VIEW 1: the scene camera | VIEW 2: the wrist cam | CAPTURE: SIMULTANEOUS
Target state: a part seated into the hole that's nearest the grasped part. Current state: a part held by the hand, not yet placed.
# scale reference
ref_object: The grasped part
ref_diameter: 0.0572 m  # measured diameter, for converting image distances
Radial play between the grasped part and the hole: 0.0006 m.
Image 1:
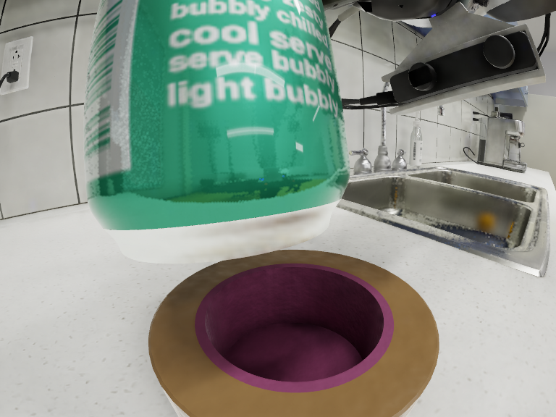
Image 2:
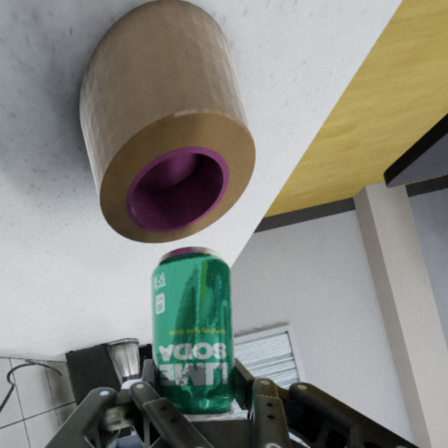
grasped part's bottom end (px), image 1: [224, 233]
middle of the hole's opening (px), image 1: [294, 309]
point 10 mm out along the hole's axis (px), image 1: [295, 284]
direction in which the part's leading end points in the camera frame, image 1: [0.10, 0.99, 0.10]
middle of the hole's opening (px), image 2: [177, 198]
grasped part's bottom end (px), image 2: [189, 264]
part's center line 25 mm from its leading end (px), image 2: [190, 298]
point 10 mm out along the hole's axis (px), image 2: [180, 214]
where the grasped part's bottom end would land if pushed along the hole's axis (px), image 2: [178, 220]
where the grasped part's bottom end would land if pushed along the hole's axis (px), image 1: [237, 338]
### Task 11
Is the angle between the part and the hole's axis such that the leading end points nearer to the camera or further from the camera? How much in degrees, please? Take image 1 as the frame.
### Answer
11 degrees nearer
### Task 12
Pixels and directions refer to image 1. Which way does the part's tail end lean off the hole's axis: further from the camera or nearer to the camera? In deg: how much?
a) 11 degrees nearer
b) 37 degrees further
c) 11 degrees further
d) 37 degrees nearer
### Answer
c
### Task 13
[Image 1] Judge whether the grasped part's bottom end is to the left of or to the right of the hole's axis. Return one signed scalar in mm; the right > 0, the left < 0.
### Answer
-18.0
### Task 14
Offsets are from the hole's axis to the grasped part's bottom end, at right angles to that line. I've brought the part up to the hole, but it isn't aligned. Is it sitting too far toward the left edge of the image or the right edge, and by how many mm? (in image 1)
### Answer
The left edge, 18.0 mm
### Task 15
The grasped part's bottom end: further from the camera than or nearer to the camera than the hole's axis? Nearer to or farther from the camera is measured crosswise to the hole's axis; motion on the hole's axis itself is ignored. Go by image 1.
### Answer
nearer
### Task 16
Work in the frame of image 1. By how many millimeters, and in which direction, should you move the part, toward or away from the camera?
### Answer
12.4 mm away from the camera
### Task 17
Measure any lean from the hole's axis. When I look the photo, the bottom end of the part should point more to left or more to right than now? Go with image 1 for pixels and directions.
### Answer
left
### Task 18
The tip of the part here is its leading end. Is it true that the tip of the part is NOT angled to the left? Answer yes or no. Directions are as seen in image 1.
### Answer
yes
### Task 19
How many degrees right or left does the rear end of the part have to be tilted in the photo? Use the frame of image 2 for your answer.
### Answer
11° right.
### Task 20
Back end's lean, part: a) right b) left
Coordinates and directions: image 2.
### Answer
b
